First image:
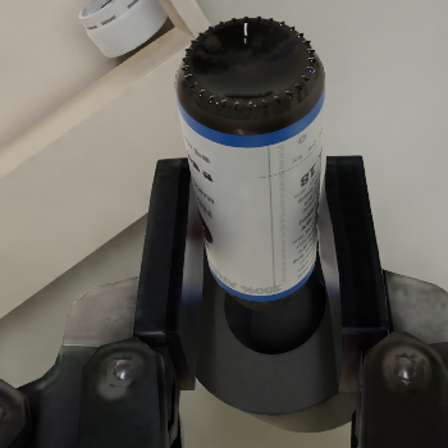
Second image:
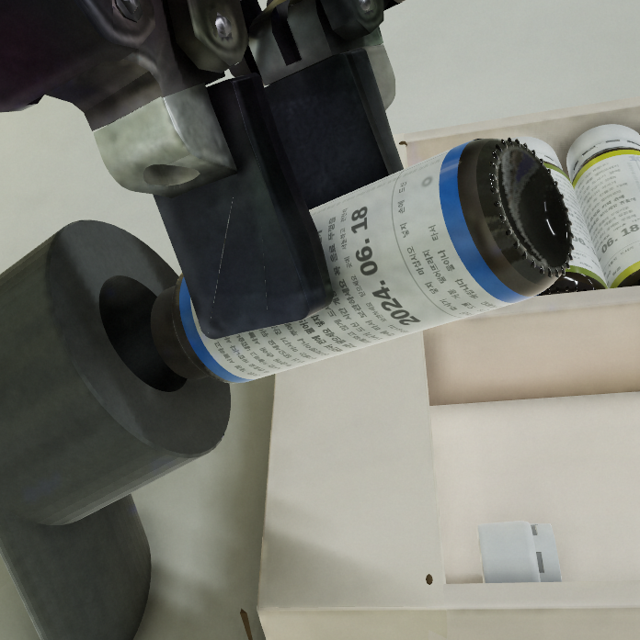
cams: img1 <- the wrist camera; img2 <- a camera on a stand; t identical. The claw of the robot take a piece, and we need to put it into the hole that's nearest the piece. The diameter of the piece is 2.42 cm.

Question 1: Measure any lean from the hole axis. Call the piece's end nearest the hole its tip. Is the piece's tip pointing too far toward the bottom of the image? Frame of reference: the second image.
No

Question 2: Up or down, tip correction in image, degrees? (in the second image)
Down 8°

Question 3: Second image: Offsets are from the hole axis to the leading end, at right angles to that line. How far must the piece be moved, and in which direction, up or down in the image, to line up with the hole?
4.1 mm up

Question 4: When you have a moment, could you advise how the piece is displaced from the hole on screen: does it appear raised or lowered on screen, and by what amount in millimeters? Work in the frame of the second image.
Lowered, 4.1 mm

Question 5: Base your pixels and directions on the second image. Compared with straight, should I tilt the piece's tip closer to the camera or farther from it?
Closer to the camera.

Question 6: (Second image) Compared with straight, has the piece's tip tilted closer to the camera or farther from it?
Farther from the camera.
